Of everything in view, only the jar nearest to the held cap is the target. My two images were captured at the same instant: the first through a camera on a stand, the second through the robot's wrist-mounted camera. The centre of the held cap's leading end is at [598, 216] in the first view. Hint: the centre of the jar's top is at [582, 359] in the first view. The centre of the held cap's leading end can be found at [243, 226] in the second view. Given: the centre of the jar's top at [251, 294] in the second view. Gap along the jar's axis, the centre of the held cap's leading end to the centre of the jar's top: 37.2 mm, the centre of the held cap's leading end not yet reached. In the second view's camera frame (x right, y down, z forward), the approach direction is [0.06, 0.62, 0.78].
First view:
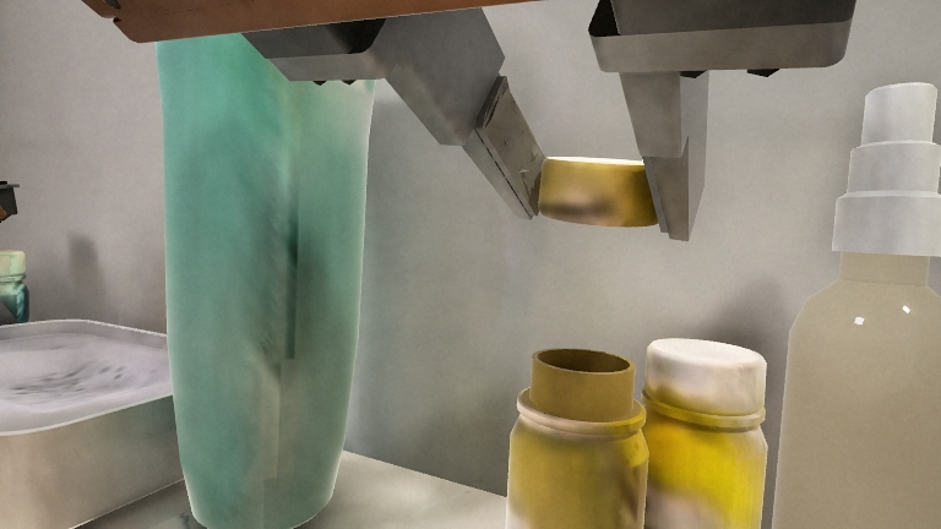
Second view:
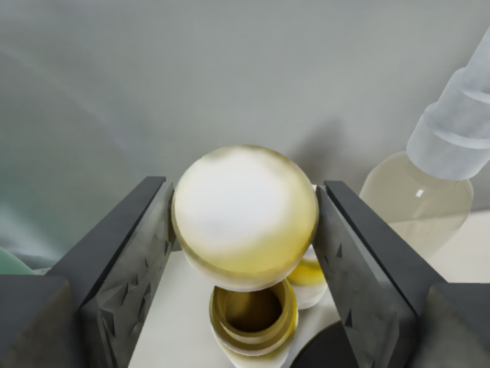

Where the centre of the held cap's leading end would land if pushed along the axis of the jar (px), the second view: [250, 279]
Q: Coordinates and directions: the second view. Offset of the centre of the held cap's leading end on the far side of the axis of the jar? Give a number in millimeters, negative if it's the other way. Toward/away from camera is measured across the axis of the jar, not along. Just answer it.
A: 5.3
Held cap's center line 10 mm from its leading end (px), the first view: [602, 177]
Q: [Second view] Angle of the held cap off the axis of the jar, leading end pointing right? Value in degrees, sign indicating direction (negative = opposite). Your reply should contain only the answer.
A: -4.4
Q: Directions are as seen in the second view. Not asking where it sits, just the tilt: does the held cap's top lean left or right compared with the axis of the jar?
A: Right
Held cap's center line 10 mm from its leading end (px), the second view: [245, 209]
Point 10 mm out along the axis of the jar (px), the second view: [249, 284]
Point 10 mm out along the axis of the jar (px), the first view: [585, 321]
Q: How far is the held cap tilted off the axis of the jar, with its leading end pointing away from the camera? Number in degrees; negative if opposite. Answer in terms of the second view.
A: 9.5
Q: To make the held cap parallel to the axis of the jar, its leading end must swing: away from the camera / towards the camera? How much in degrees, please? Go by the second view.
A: Towards, 9.5 degrees
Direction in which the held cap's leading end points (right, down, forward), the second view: [-0.03, 0.49, 0.87]
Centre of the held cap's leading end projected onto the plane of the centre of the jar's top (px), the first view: [589, 356]
